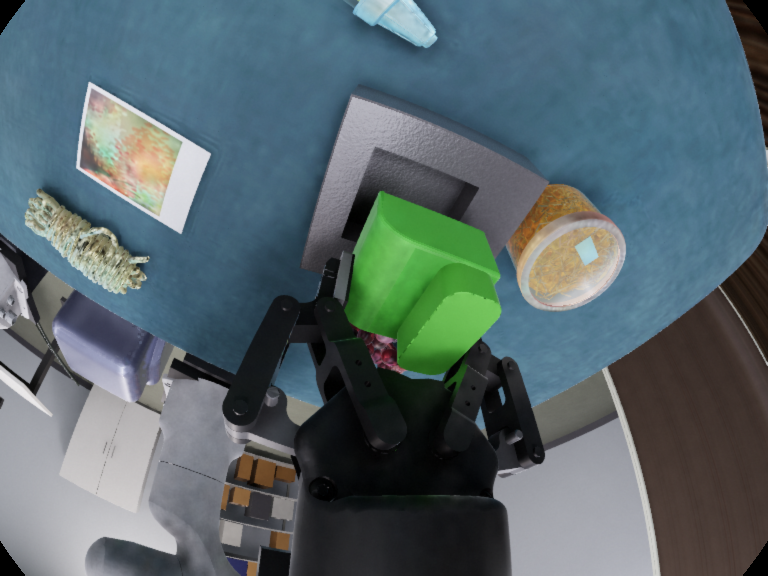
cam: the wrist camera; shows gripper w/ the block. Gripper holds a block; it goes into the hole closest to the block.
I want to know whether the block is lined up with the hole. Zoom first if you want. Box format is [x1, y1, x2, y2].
[260, 130, 570, 440]
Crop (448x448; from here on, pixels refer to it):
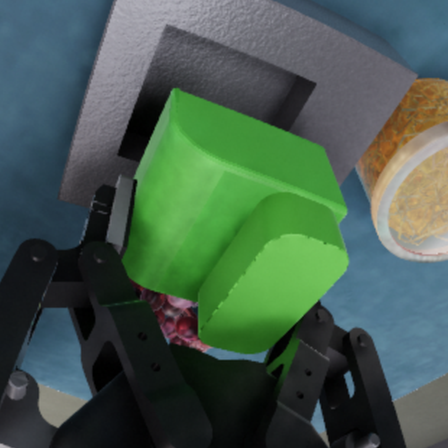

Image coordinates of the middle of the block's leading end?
(218, 180)

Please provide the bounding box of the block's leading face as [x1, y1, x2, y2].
[119, 85, 326, 253]

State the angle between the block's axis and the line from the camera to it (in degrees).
37°

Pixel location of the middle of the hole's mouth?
(212, 119)

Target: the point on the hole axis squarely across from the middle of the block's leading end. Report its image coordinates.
(215, 149)

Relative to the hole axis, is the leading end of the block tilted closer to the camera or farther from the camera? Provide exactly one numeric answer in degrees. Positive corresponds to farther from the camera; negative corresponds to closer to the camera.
1

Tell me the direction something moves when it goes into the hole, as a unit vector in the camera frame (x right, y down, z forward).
[0.02, -0.70, 0.72]

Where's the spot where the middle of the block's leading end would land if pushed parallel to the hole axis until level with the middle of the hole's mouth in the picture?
(215, 149)

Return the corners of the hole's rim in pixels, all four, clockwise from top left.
(165, 23), (317, 83), (248, 196), (116, 155)

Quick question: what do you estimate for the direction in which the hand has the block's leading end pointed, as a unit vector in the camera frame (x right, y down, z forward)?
[0.03, -0.68, 0.73]

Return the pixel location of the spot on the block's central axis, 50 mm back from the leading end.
(223, 275)

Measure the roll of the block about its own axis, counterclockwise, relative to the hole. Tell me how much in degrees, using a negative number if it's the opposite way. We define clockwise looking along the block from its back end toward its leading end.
-1

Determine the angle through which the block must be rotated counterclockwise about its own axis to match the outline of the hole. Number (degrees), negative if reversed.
1

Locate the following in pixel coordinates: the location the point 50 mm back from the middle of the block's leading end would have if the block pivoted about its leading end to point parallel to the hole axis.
(224, 278)

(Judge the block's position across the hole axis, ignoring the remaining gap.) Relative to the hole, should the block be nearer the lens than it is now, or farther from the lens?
Nearer

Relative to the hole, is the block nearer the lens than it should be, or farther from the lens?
Farther
